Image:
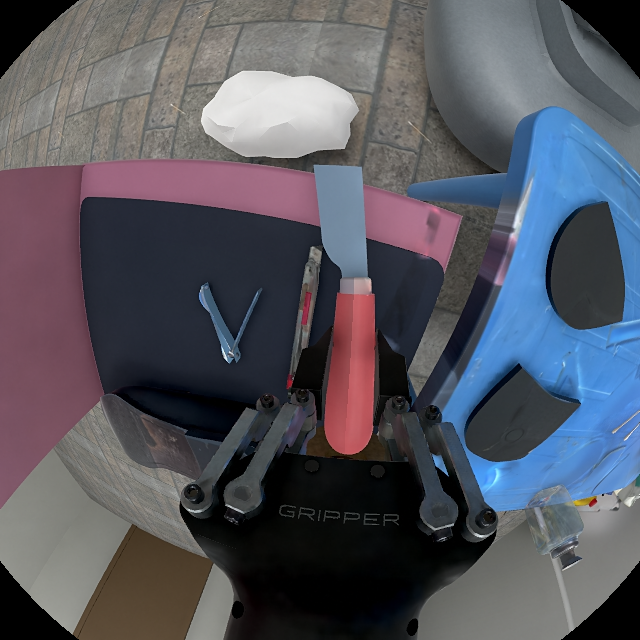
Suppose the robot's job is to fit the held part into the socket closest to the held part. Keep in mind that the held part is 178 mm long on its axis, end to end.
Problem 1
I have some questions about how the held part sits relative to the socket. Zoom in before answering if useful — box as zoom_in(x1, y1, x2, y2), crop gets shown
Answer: zoom_in(220, 270, 450, 500)
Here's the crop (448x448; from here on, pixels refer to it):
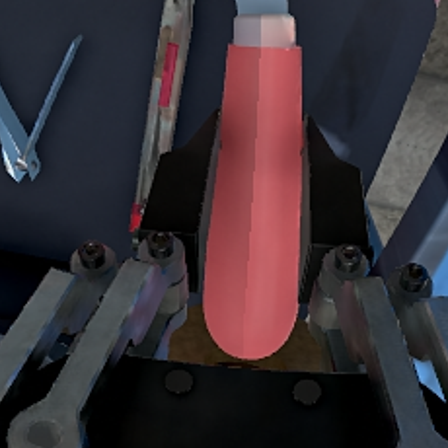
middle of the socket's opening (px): (246, 370)
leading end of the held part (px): (247, 349)
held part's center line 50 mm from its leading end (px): (253, 221)
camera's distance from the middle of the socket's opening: 19.9 cm
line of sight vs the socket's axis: 38.6°
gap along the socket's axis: 9.5 mm
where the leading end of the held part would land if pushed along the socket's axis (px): (242, 365)
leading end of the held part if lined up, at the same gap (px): (251, 354)

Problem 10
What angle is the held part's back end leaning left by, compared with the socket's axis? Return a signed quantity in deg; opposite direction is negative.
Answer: 10.4

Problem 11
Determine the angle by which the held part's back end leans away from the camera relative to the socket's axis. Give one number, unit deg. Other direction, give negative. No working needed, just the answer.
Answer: 10.1

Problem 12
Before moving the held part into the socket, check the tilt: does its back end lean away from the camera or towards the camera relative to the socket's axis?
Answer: away
